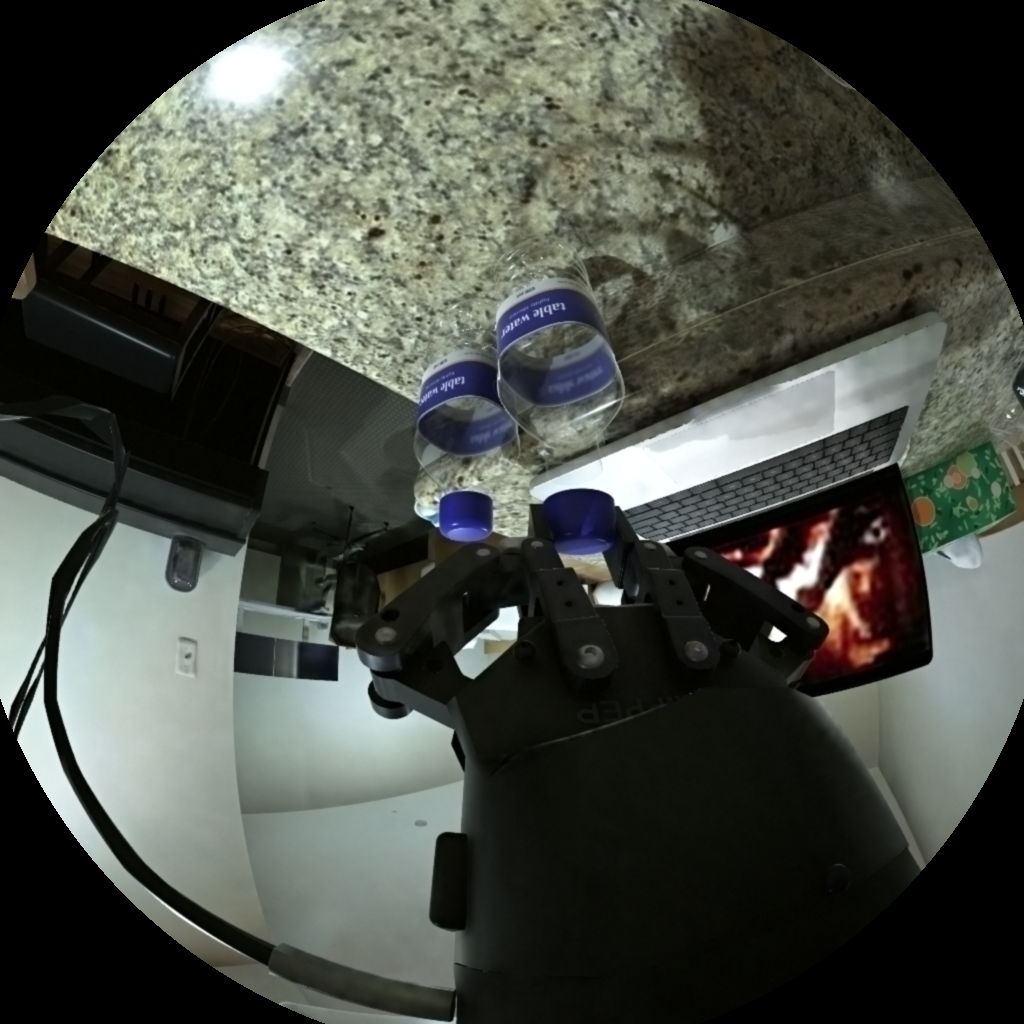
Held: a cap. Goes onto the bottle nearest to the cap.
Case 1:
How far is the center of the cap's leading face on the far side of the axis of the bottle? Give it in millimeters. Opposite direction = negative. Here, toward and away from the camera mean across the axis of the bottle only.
2
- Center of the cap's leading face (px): [578, 503]
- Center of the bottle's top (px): [574, 472]
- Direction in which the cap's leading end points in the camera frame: [0.03, -0.92, 0.38]
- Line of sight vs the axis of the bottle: 62°
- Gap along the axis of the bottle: 14 mm
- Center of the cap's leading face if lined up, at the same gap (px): [578, 501]
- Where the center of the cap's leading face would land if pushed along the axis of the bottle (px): [575, 474]
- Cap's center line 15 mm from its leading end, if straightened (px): [582, 536]
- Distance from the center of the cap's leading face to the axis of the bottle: 2 mm
